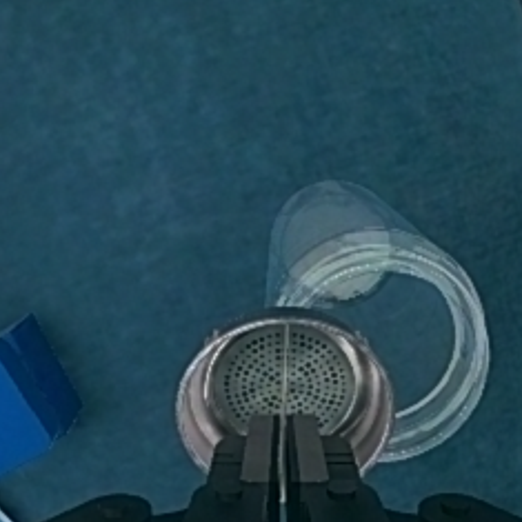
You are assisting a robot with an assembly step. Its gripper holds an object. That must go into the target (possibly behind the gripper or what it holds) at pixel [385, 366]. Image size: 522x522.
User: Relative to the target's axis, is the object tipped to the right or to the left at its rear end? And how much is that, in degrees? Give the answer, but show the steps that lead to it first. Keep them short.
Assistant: Leading end at (285,386)
10 mm back along its center line: (285,407)
If it were straight, that would be at (285,402)
The difference has a component of 1.4 px to the left
At about 4.17 px/mm, that's 1.4 / 4.17 = 0.3 mm
Its rear end leans asin(0.3 / 10) = 2° that way, so its leading end points to the right
Final answer: Left, 2°

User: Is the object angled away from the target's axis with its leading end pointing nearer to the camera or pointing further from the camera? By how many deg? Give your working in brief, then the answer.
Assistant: If it were straight, the object would be seen about 22° from end-on
It's seen about 30° from end-on
Its rear end leans 30 - 22 = 8° further from the camera, so its leading end points nearer to the camera
Final answer: Nearer, 8°

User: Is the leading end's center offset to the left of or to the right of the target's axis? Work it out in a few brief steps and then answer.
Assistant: Leading end at (285,386), target at (385,366)
Gap along the axis ≈ 12.2 mm
Pushed straight in, it lands at (284,369)
Its miss has a component of 99.1 px to the left
Scale that way ≈ 3.72 px/mm
Offset = 99.1 / 3.72 = 26.6 mm
Final answer: Left

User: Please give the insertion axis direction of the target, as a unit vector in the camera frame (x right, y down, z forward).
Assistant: [-0.02, -0.36, 0.93]

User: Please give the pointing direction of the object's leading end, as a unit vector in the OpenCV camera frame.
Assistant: [-0.02, -0.50, 0.87]
